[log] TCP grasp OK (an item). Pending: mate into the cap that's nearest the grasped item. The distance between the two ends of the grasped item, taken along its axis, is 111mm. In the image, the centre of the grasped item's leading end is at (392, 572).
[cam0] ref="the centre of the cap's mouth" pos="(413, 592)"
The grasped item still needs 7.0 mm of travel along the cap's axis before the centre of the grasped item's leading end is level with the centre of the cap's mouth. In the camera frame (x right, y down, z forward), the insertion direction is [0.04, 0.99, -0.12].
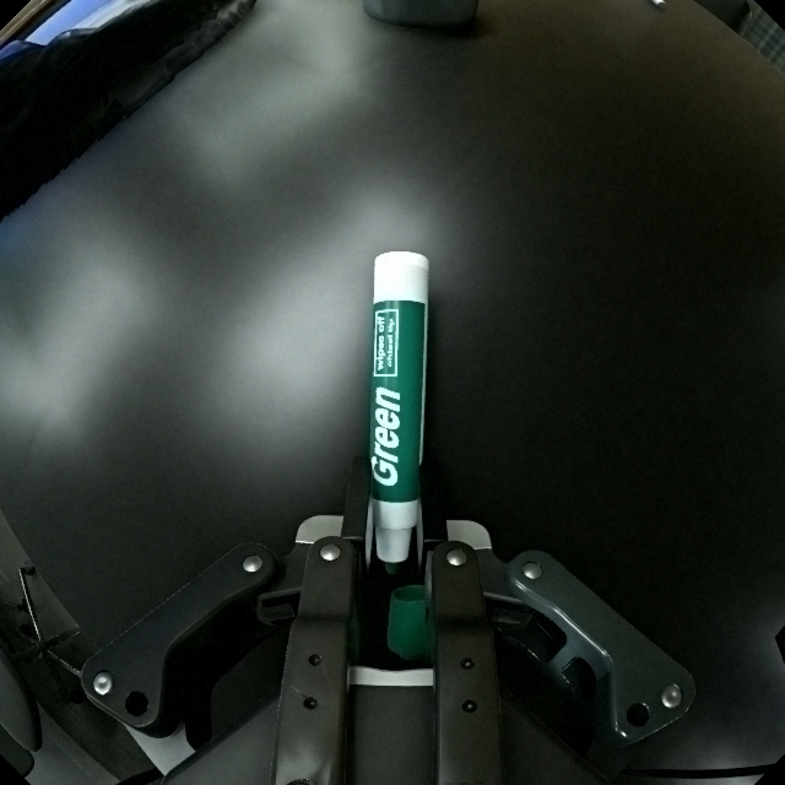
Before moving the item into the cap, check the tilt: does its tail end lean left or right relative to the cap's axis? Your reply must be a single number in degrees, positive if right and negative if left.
4

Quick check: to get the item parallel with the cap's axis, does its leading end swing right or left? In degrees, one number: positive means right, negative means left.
4

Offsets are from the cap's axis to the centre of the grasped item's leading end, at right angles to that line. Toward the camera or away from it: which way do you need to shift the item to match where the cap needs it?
Toward

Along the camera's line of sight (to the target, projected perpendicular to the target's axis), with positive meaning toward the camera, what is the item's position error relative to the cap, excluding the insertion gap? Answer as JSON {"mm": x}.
{"mm": -3.7}

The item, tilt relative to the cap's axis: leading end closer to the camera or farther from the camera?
farther

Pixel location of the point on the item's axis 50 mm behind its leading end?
(396, 439)

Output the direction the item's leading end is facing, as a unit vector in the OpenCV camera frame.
[-0.03, 1.00, 0.01]

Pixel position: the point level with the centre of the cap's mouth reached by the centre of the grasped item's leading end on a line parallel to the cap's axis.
(392, 589)

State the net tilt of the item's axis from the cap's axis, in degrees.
9°
